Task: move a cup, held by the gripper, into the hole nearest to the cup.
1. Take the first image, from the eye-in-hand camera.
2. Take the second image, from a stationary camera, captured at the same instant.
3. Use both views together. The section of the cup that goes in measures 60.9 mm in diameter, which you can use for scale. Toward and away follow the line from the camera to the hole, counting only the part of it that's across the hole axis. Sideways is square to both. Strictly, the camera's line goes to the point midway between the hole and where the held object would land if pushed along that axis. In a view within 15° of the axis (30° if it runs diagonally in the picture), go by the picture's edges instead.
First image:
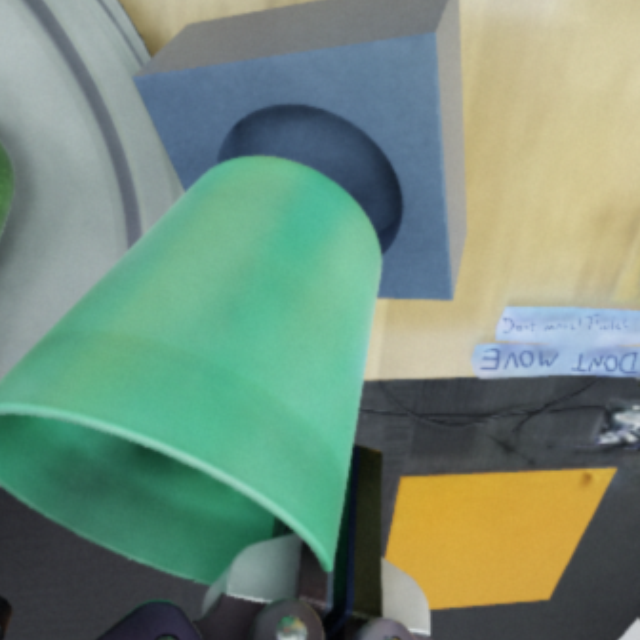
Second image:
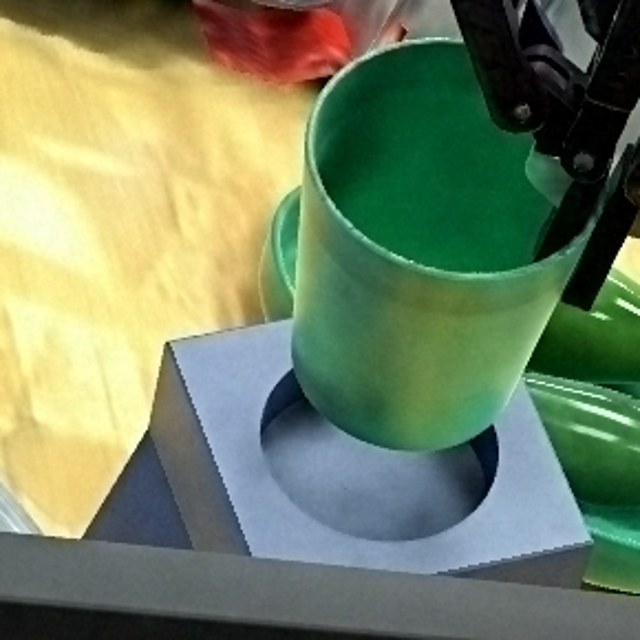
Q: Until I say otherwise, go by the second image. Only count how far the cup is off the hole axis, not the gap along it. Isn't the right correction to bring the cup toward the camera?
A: Yes

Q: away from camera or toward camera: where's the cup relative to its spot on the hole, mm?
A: away from camera, 5.0 mm
